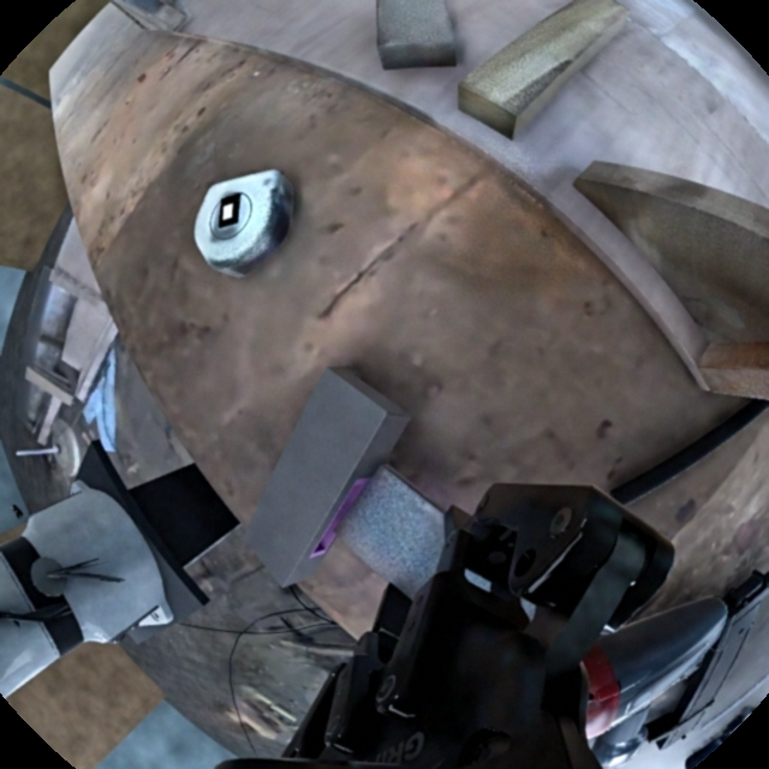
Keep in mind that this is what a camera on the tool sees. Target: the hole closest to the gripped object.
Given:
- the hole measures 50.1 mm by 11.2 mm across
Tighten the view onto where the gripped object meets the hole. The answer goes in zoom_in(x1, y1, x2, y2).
zoom_in(310, 380, 490, 560)
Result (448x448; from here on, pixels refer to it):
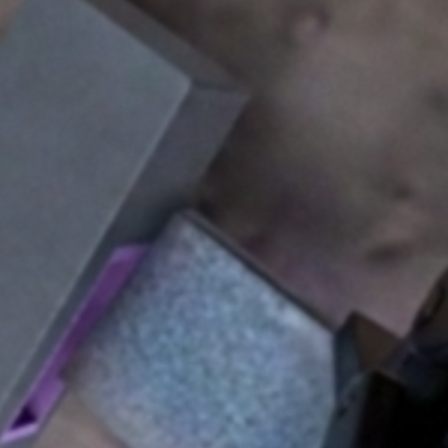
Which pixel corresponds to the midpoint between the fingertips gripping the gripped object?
(310, 445)
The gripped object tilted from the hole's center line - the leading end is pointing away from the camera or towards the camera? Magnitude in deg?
towards, 1°
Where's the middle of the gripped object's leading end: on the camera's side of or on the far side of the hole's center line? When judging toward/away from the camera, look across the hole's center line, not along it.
camera's side
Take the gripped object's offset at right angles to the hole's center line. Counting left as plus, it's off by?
-15.9 mm
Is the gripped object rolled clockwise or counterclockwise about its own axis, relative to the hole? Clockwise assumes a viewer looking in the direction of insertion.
clockwise
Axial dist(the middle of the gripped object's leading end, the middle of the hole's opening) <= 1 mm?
yes
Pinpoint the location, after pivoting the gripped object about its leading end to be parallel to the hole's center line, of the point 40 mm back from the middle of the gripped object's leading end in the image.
(262, 419)
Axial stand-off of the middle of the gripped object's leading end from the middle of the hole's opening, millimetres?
0.2 mm
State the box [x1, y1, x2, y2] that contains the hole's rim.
[6, 257, 141, 433]
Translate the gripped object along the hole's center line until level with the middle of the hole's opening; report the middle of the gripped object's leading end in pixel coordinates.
(120, 293)
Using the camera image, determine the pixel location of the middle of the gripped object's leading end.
(120, 294)
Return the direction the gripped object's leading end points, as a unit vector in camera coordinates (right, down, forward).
[-0.72, -0.49, 0.49]
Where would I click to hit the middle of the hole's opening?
(71, 349)
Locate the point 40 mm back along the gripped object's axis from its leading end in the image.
(263, 418)
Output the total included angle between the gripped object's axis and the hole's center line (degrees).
1°
